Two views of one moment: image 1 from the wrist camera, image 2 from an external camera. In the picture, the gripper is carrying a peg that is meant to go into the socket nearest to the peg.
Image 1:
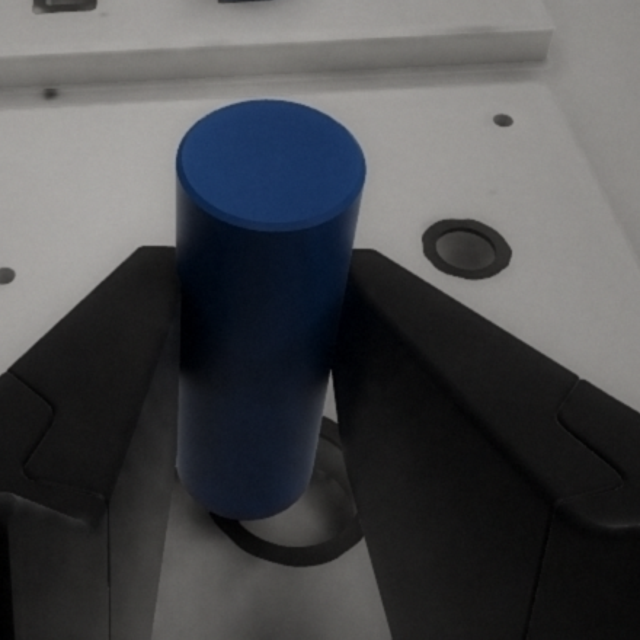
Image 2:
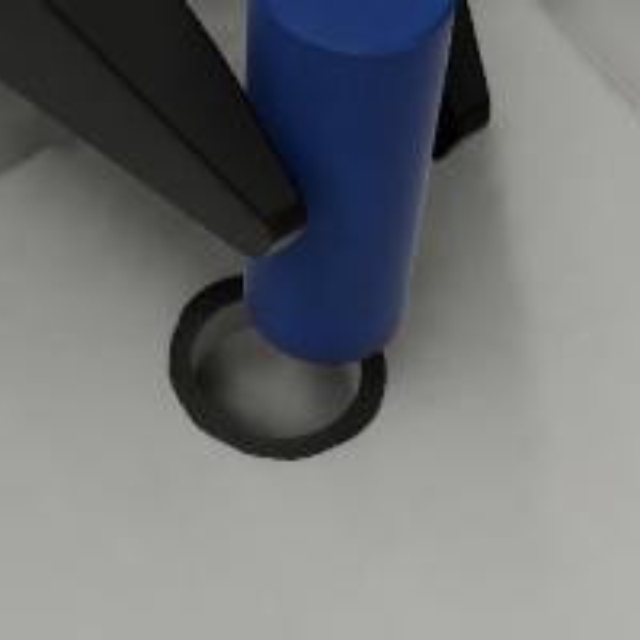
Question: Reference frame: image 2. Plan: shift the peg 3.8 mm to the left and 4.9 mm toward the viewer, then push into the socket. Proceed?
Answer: Not yet. Tilt the peg's top 2° to the right, pivoting on its lower end. Then make that move, and push it straight in.
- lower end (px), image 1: x=244, y=459
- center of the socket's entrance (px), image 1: x=291, y=483
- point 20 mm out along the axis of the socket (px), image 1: x=303, y=384
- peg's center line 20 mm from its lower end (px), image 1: x=252, y=360
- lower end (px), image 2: x=325, y=298
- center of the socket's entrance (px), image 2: x=277, y=363
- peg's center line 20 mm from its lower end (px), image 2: x=336, y=184
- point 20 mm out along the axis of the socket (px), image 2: x=290, y=265
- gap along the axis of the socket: 6.7 mm
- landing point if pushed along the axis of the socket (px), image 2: x=320, y=329
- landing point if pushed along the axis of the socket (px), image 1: x=242, y=490
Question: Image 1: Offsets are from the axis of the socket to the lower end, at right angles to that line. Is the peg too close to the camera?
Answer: Yes.
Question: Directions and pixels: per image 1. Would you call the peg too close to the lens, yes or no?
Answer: Yes
